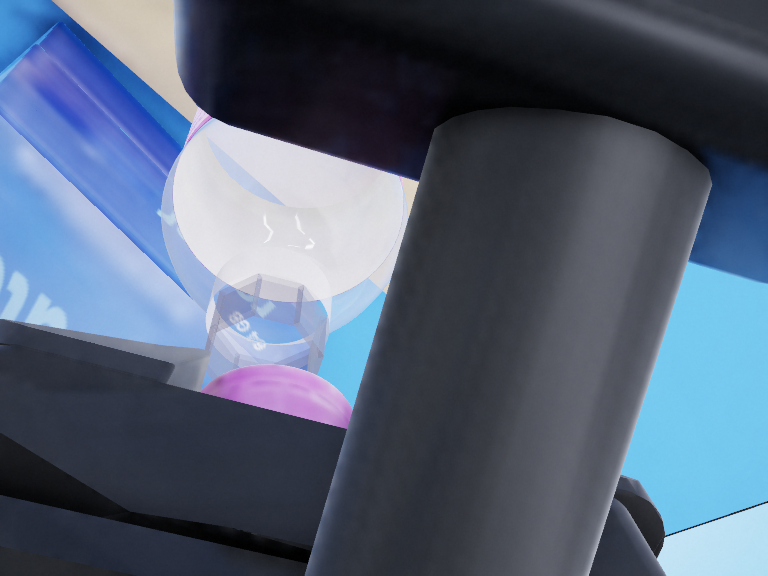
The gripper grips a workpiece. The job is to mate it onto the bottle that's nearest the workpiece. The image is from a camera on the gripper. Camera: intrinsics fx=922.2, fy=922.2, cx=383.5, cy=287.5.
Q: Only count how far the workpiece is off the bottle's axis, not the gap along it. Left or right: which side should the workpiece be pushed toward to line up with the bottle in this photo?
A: left
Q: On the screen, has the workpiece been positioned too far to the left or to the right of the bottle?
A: It has been positioned too far to the right.
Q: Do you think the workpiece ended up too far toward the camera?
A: Yes
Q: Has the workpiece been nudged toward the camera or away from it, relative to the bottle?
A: Toward it
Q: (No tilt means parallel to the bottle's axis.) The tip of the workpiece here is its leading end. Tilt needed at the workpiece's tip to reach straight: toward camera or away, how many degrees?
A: Away, 3°
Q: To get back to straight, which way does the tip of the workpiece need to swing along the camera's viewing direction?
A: Away from the camera
